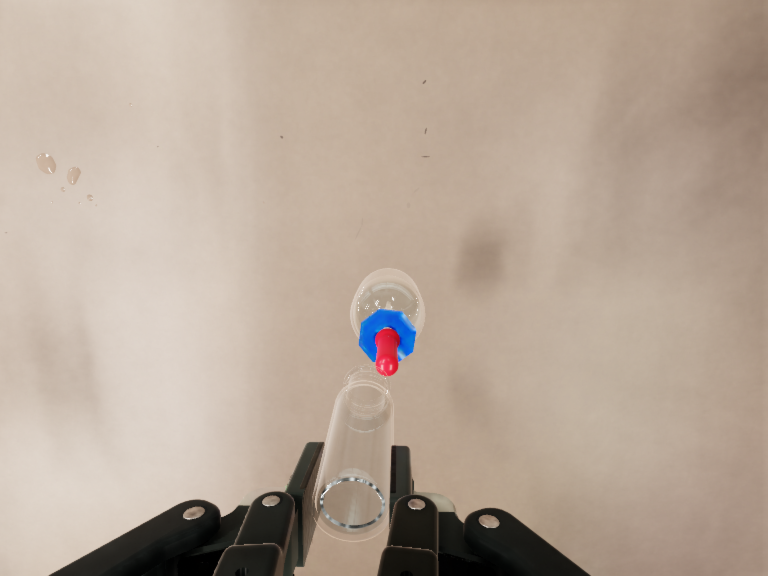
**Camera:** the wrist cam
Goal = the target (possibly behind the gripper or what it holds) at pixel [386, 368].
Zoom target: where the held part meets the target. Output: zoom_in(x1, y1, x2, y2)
zoom_in(320, 310, 420, 410)
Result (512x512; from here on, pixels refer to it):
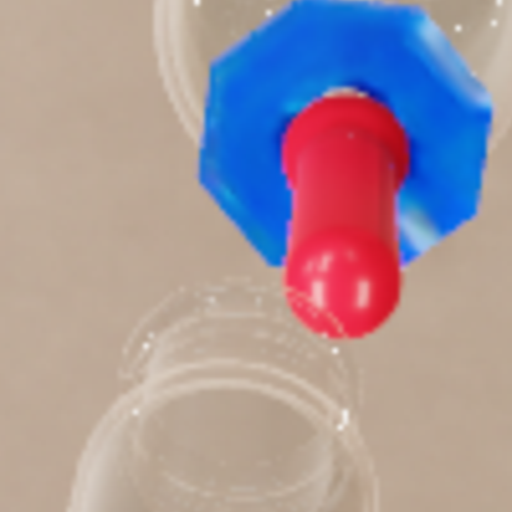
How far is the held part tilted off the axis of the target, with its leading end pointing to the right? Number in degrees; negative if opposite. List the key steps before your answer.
Leading end at [241, 380]
10 mm back along its center line: [233, 440]
If it were straight, that would be at [234, 431]
The difference has a component of 0.3 px to the left
At about 10.86 px/mm, that's 0.3 / 10.86 = 0.0 mm
Its tail end leans asin(0.0 / 10) = 0° that way
So: 0
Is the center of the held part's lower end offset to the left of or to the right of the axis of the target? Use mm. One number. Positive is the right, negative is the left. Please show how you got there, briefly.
Leading end at [241, 380], target at [342, 300]
Gap along the axis ≈ 16.0 mm
Pushed straight on, it lands at [250, 308]
Its miss has a component of 91.2 px to the left
Scale that way ≈ 9.57 px/mm
Offset = 91.2 / 9.57 = 9.5 mm
So: -9.5
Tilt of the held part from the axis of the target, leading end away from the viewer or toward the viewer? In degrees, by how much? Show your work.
If it were straight, the held part would be seen about 27° from end-on
It's seen about 33° from end-on
Its tail end leans 33 - 27 = 6° away from the viewer, so its leading end points toward the viewer
So: 6° toward
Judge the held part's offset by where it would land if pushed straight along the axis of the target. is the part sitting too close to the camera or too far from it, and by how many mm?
too far from the camera, 1.6 mm
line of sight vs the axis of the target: 25°
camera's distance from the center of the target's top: 21.5 cm
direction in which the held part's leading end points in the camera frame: [0.03, -0.32, 0.95]
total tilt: 6°
